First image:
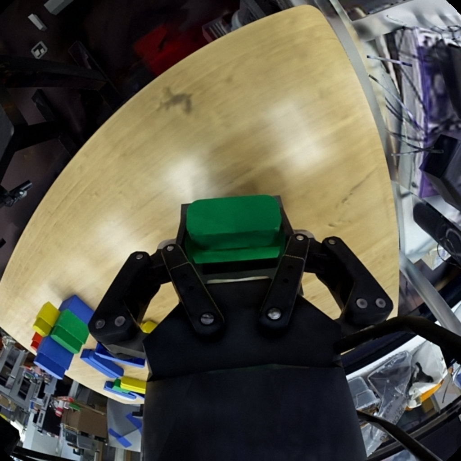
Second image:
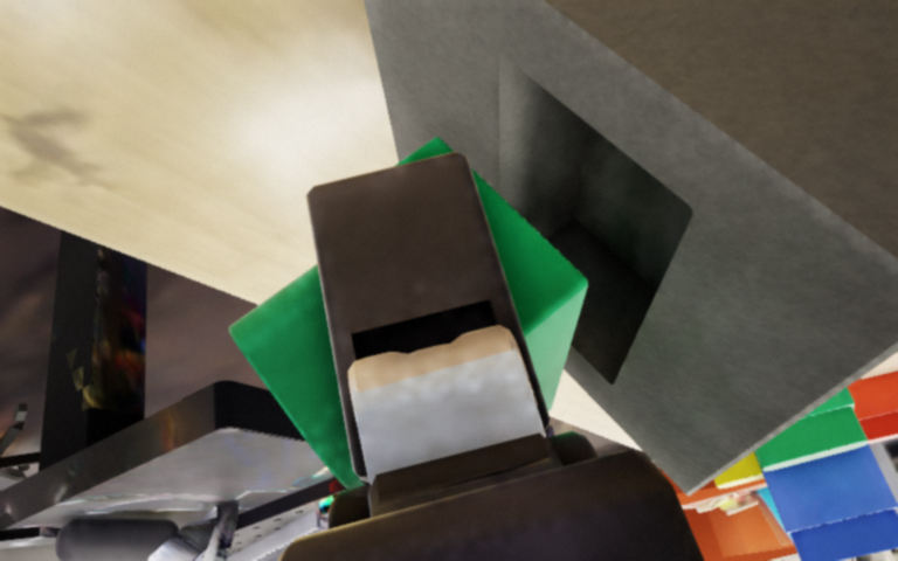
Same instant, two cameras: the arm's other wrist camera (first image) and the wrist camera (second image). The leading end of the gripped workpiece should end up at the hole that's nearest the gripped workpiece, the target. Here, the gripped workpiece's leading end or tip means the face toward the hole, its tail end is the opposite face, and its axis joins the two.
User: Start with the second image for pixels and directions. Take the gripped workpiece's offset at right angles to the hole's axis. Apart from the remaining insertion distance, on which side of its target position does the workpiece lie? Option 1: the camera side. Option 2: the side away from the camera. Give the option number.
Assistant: 2
